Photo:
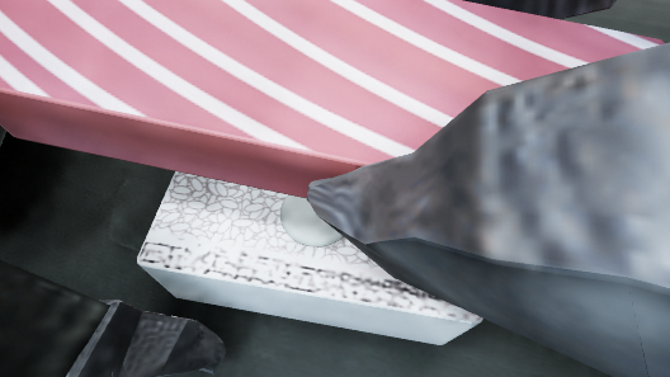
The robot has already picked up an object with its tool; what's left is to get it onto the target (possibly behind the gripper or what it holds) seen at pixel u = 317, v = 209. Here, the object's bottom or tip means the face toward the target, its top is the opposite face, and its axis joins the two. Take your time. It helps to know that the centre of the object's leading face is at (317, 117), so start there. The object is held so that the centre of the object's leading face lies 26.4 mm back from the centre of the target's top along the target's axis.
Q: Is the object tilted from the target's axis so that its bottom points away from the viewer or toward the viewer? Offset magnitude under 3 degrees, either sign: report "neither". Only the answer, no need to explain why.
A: away
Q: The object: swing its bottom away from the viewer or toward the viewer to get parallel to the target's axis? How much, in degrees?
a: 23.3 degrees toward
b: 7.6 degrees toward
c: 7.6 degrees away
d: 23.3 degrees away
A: b
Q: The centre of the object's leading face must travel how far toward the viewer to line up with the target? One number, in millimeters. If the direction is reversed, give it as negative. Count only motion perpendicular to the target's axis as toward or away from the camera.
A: -3
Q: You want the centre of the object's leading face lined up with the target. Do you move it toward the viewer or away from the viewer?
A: away
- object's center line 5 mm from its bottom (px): (320, 88)
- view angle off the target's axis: 34.3 degrees
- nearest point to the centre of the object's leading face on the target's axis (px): (318, 101)
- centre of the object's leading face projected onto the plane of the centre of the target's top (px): (316, 222)
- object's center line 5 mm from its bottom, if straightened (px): (318, 84)
